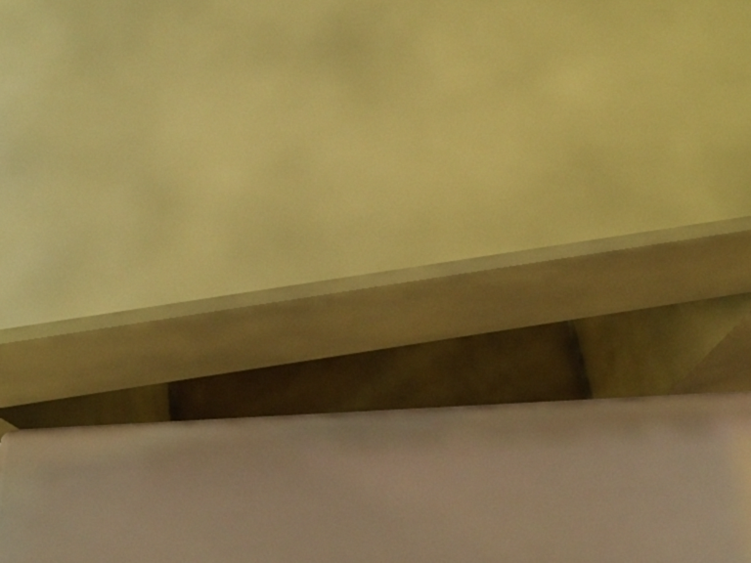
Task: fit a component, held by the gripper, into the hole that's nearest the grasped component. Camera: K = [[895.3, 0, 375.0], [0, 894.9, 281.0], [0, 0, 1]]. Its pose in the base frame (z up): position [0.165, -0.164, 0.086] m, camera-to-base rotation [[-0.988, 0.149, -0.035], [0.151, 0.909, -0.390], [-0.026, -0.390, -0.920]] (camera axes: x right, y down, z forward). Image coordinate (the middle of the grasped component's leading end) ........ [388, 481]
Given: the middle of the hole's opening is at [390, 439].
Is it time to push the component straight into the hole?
No. Tilt the component's tail end 6 deg right, pivoting on its leading end. Move the component 1.7 mm to the far side. Then slide it straight in.
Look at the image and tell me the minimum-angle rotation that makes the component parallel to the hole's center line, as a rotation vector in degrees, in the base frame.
[0, 0, 6]
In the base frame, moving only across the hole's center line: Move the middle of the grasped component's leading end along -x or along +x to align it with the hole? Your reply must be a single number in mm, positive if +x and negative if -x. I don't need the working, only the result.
-1.0
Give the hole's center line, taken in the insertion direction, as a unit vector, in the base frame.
[0.00, -1.00, 0.00]
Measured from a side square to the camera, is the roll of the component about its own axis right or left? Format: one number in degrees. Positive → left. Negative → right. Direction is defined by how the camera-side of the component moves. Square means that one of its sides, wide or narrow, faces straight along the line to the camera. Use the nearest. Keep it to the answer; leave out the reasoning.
0
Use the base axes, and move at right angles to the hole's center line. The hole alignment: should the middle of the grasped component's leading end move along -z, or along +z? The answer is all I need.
-z
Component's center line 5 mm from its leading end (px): [391, 529]
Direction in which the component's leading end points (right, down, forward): [-0.05, -0.92, 0.39]
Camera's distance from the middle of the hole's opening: 10.0 cm
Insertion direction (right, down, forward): [-0.15, -0.91, 0.39]
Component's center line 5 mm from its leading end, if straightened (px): [396, 529]
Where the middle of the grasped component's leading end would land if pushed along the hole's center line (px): [381, 437]
